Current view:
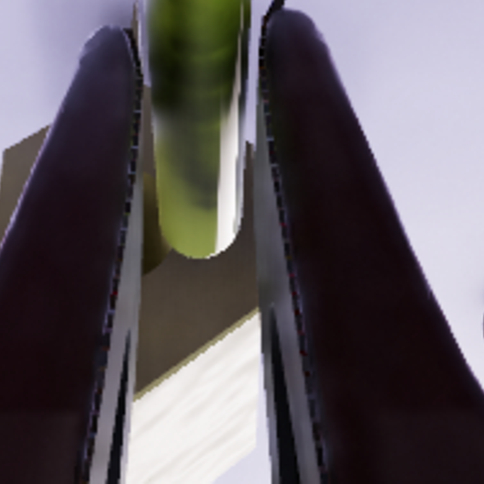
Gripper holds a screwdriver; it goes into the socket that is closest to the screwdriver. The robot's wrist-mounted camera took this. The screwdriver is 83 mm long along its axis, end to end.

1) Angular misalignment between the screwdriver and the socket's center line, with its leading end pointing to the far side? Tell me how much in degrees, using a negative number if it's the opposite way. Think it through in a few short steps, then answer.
If it were straight, the screwdriver would be seen about 24° from end-on
It's seen about 24° from end-on
Its rear end leans 24 - 24 = 0°
Final answer: 0
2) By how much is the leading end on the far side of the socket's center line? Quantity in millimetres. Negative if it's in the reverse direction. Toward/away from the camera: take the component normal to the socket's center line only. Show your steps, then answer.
Leading end at (200, 215), socket at (124, 224)
Gap along the axis ≈ 19.3 mm
Pushed straight in, it lands at (202, 302)
Its miss has a component of 88.5 px to the near side
Scale that way ≈ 10.11 px/mm
Offset = 88.5 / 10.11 = 8.8 mm
Final answer: -8.8
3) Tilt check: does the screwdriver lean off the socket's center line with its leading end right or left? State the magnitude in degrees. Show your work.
Leading end at (200, 215)
30 mm back along its center line: (198, 41)
If it were straight, that would be at (195, 41)
The difference has a component of 3.1 px right
At about 12.08 px/mm, that's 3.1 / 12.08 = 0.3 mm
Its rear end leans asin(0.3 / 30) = 1° that way, so its leading end points left
Final answer: left, 1°
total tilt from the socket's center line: 0°
